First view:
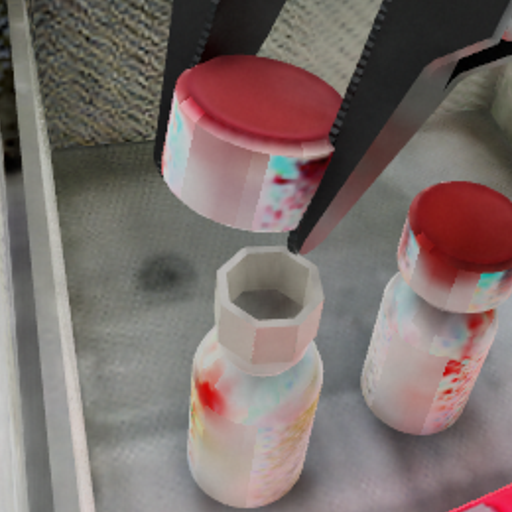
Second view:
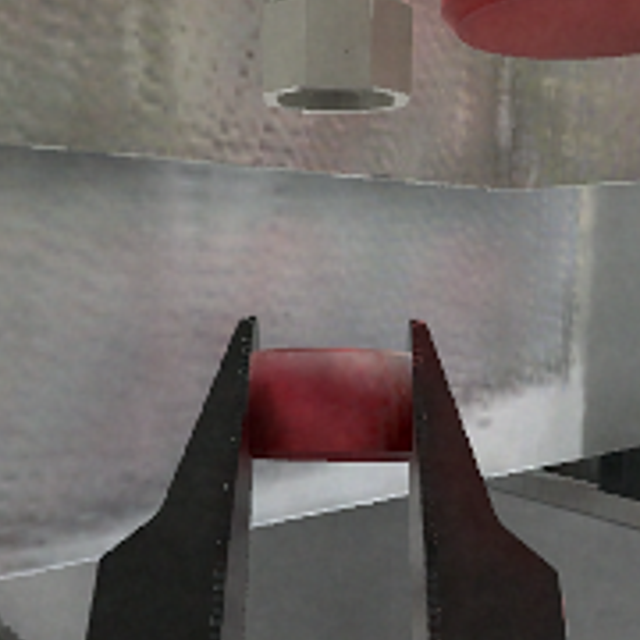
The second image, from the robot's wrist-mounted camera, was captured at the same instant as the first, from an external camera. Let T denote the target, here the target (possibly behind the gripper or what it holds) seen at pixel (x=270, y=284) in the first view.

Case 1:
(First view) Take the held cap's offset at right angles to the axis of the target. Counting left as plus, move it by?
-5.2 mm
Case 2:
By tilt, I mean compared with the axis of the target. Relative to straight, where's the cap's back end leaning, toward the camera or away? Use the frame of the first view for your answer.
It's leaning away from the camera.
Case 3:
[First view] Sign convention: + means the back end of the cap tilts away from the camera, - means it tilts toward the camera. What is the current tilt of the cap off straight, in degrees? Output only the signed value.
+9.8
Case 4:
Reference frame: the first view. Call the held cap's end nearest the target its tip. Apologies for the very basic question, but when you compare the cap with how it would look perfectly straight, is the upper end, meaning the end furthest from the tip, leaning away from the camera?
Yes
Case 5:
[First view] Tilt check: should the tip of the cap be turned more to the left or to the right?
right
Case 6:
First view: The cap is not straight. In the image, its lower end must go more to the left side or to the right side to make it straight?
right
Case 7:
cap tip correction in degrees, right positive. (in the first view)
6.3
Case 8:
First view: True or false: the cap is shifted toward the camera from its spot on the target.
True
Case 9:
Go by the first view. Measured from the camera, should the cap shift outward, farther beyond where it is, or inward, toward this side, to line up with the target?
Outward
